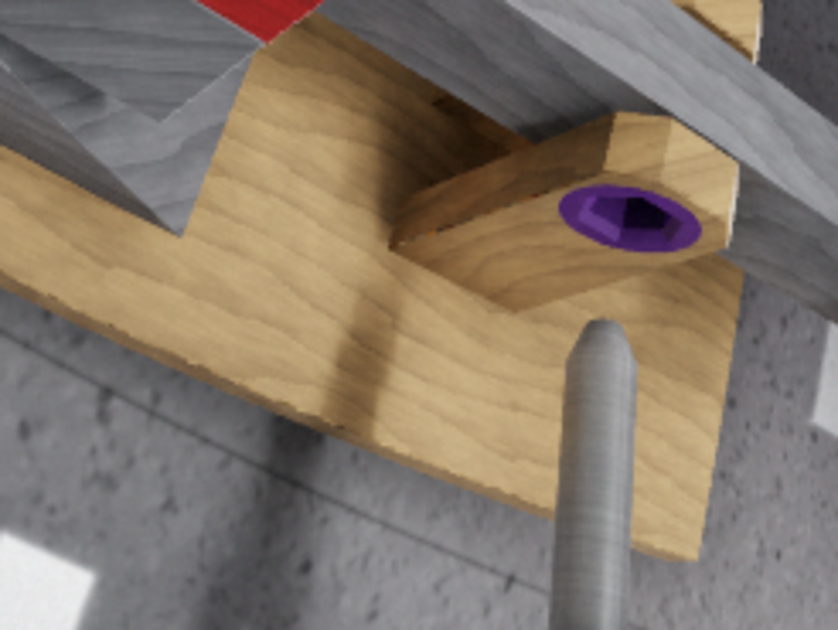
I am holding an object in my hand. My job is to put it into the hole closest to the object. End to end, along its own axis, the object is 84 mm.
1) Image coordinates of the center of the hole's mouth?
(630, 219)
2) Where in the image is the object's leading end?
(603, 324)
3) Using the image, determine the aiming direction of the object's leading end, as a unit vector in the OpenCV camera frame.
[0.05, -0.82, 0.57]
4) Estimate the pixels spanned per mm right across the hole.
8.5
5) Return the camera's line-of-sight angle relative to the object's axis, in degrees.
66
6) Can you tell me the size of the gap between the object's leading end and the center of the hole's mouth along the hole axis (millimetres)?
13
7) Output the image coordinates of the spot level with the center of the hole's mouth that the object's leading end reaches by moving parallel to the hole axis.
(625, 219)
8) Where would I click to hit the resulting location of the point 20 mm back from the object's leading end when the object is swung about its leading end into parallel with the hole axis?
(567, 494)
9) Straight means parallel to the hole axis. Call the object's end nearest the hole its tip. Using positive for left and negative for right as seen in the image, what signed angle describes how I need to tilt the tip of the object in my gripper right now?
-8°
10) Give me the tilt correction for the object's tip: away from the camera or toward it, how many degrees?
Toward the camera, 4°
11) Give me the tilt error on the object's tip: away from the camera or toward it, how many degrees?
Away from the camera, 4°
